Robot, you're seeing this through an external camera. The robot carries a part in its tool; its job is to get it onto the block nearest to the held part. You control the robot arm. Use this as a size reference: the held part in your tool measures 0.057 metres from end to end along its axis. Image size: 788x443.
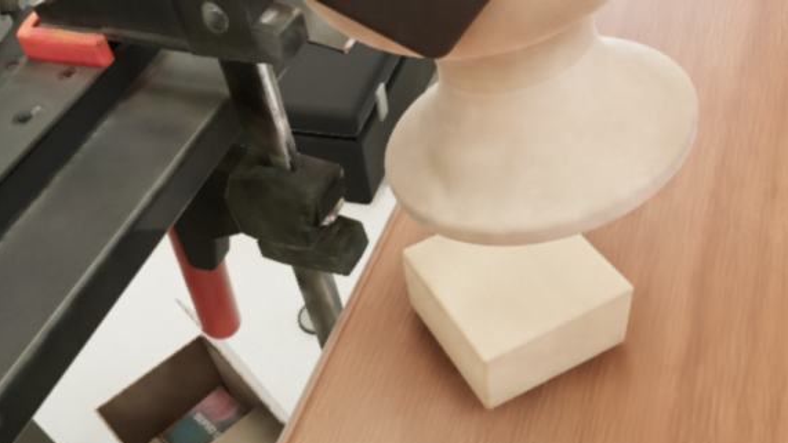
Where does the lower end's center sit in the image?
(534, 144)

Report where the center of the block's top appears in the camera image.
(512, 266)

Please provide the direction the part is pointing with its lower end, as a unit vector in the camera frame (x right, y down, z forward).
[0.32, 0.66, 0.68]

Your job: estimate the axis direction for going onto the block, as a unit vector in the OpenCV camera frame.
[0.14, 0.64, 0.75]

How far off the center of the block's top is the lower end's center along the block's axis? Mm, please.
29.7 mm

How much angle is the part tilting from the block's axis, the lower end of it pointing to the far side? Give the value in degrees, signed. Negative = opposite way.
-2

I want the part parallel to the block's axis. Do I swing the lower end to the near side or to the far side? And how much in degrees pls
far side, 2 degrees

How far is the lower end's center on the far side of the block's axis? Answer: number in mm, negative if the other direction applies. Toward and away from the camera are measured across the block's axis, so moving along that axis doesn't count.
-4.1

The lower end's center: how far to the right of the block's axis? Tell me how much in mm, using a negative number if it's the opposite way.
3.3

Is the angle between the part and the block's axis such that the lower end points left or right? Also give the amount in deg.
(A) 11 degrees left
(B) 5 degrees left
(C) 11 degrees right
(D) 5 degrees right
C

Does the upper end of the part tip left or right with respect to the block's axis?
left
